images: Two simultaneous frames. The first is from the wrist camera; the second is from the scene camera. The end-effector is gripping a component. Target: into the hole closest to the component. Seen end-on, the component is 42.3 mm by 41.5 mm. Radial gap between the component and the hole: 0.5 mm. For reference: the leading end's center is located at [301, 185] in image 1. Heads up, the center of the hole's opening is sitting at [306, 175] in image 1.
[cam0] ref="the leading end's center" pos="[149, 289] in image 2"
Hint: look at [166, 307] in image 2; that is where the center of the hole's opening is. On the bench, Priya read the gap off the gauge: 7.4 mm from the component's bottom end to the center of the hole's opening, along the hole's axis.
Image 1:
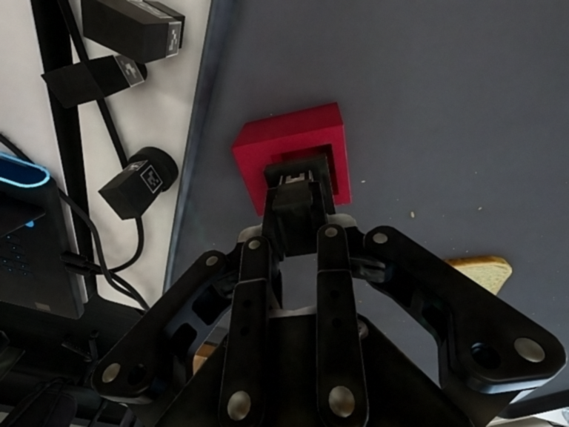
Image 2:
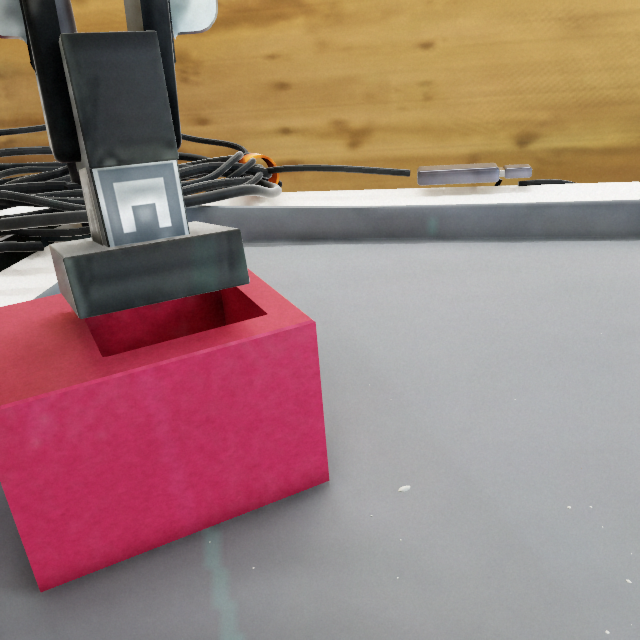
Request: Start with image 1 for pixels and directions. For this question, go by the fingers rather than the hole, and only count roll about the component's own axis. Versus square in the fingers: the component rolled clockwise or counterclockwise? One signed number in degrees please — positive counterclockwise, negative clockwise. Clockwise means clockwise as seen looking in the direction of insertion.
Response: 1

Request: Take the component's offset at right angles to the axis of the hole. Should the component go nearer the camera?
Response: Yes

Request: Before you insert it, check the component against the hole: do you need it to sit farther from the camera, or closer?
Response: Closer

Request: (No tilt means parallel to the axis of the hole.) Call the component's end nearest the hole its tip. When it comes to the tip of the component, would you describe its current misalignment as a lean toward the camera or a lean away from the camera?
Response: Away

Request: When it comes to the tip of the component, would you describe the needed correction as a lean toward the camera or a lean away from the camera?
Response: Toward

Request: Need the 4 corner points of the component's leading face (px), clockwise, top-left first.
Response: [266, 164], [325, 152], [334, 205], [280, 214]

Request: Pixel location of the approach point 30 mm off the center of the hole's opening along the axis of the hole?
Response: [305, 199]

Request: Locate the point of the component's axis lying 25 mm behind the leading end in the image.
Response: [300, 201]

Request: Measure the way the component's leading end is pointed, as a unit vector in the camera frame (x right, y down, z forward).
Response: [0.08, -0.49, 0.87]

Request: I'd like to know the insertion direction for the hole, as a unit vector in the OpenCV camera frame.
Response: [0.08, -0.63, 0.77]

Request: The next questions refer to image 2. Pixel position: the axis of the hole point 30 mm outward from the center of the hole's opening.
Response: [146, 200]

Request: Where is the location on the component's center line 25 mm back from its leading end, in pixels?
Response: [131, 194]

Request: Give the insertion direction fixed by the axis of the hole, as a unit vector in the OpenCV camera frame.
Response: [0.08, 0.91, 0.42]

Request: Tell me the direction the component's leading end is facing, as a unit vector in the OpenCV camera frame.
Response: [0.12, 0.96, 0.26]

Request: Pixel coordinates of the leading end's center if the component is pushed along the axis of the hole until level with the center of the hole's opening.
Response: [155, 315]

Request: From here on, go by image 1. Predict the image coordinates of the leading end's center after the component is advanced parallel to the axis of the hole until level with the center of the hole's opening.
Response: [301, 180]

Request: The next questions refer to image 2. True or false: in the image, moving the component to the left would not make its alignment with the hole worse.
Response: False
